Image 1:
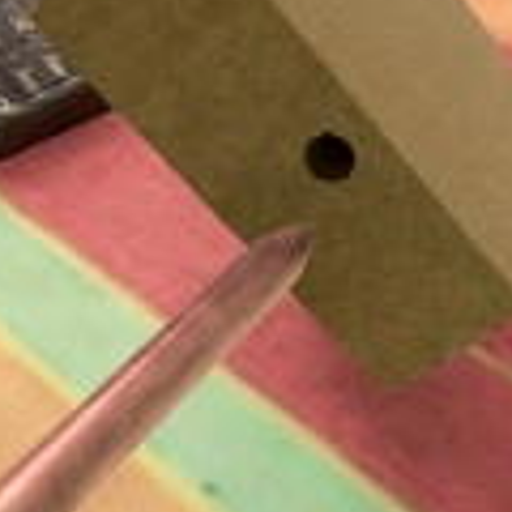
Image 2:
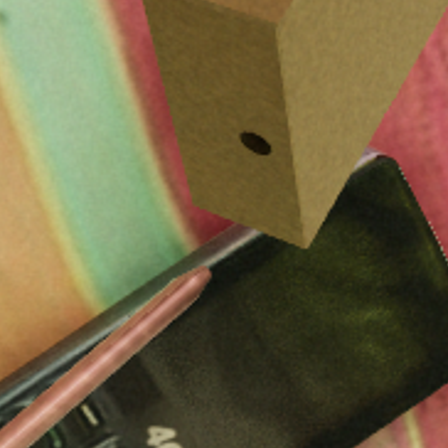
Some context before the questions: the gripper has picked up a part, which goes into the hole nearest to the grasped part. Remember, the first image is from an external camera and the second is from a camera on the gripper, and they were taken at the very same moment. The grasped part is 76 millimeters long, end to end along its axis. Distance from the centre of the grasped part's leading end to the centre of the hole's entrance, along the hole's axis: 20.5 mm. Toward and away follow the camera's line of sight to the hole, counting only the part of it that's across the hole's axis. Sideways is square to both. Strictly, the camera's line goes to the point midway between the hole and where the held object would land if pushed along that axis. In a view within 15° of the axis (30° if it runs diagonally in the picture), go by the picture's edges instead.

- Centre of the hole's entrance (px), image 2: (255, 143)
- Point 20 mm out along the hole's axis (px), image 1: (274, 260)
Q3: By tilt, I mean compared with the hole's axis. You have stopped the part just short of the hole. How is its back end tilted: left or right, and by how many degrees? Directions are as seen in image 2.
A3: Left, 17°
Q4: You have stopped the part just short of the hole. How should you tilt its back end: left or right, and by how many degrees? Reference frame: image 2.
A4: Right, 17°
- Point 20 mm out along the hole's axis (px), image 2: (185, 260)
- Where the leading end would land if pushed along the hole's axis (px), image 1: (354, 133)
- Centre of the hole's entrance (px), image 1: (329, 158)
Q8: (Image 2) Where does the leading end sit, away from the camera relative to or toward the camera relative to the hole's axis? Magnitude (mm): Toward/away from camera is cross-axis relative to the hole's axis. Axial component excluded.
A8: Toward, 1.7 mm
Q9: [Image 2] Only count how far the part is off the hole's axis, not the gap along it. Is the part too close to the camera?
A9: Yes.
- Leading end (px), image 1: (302, 235)
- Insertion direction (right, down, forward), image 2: [0.50, -0.82, 0.28]
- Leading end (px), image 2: (206, 271)
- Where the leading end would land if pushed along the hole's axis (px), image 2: (278, 150)
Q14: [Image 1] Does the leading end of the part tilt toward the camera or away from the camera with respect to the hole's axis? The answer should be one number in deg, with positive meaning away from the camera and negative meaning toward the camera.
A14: -11
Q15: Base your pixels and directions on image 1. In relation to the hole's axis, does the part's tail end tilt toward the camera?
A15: No
